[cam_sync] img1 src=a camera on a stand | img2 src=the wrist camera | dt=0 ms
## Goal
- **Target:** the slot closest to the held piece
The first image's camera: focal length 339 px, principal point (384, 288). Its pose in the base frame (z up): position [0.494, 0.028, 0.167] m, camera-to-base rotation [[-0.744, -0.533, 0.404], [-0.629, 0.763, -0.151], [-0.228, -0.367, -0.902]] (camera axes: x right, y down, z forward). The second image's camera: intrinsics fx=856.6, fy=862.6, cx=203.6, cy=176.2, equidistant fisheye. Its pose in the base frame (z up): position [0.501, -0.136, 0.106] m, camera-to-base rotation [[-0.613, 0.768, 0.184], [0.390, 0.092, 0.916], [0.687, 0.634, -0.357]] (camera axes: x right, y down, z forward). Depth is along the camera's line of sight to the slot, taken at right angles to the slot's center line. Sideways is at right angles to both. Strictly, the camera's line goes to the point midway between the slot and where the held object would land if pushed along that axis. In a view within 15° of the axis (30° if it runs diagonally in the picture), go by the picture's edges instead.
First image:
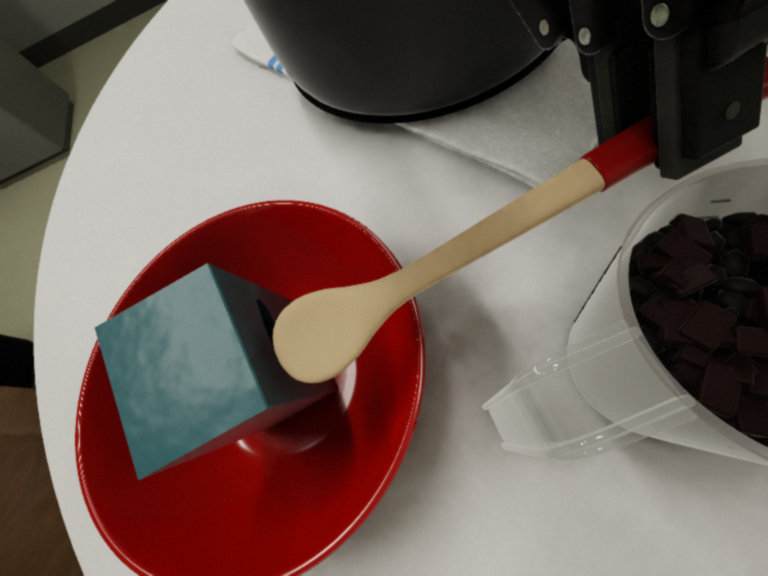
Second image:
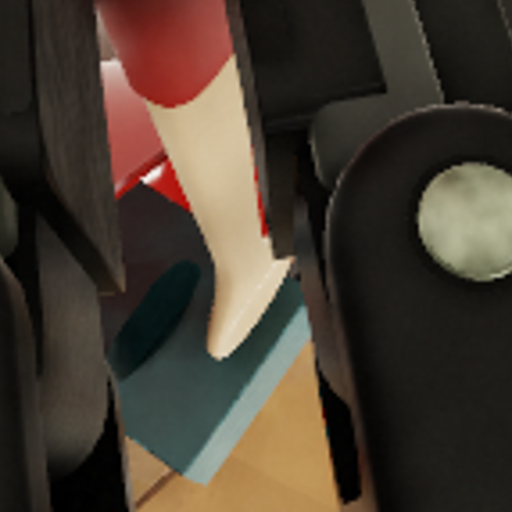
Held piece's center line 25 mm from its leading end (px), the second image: (247, 286)
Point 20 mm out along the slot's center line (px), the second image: (138, 298)
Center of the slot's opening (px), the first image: (274, 335)
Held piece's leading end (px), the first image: (279, 357)
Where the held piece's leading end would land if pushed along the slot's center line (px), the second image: (256, 319)
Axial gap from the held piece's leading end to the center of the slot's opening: 6.4 mm
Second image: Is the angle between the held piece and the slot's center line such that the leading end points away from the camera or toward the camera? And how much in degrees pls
1° away
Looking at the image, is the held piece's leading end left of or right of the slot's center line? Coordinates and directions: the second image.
Right
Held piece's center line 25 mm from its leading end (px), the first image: (343, 320)
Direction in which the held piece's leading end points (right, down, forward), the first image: [-0.86, 0.51, 0.03]
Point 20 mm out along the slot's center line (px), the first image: (317, 311)
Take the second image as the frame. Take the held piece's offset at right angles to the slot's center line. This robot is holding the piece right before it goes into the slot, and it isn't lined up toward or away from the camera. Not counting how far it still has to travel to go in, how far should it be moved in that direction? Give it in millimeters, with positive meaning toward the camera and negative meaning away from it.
-11.2 mm
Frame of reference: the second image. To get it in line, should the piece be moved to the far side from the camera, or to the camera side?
To the far side from the camera, 11.2 mm.
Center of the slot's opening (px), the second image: (154, 320)
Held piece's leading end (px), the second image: (254, 313)
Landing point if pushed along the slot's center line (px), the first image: (262, 367)
